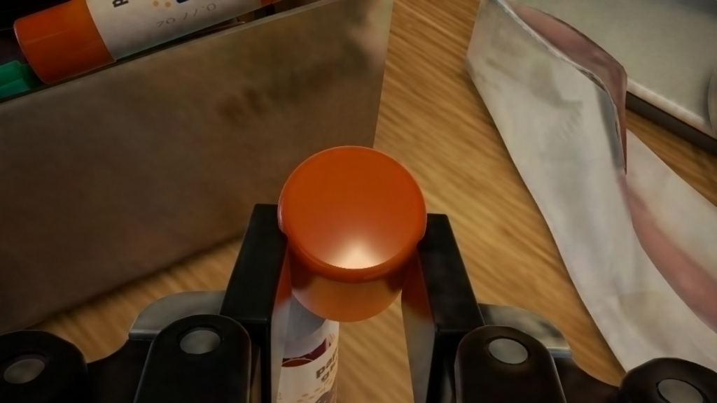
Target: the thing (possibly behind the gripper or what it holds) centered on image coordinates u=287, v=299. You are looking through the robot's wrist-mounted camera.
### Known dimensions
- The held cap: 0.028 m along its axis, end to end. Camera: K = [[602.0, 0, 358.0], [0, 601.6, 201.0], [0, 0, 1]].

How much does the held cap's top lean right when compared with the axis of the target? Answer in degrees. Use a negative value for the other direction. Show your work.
Lower end at (345, 261)
20 mm back along its center line: (351, 225)
If it were straight, that would be at (349, 208)
The difference has a component of 1.0 px right
At about 5.38 px/mm, that's 1.0 / 5.38 = 0.2 mm
Its top leans asin(0.2 / 20) = 1° that way, so its lower end points left
Answer: 1

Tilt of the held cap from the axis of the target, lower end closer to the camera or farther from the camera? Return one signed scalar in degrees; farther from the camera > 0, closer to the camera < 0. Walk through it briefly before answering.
If it were straight, the held cap would be seen about 29° from end-on
It's seen about 19° from end-on
Its top leans 29 - 19 = 10° closer to the camera, so its lower end points farther from the camera
Answer: 10

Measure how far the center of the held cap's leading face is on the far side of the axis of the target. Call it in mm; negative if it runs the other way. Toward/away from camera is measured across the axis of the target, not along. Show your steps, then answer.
Lower end at (345, 261), target at (287, 299)
Gap along the axis ≈ 20.1 mm
Pushed straight on, it lands at (343, 302)
Its miss has a component of 5.2 px closer to the camera
Scale that way ≈ 3.78 px/mm
Offset = 5.2 / 3.78 = 1.4 mm
Answer: -1.4
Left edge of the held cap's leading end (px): (283, 263)
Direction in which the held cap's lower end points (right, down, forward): [-0.07, 0.42, 0.91]
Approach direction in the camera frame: [-0.05, 0.57, 0.82]
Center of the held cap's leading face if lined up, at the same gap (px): (283, 257)
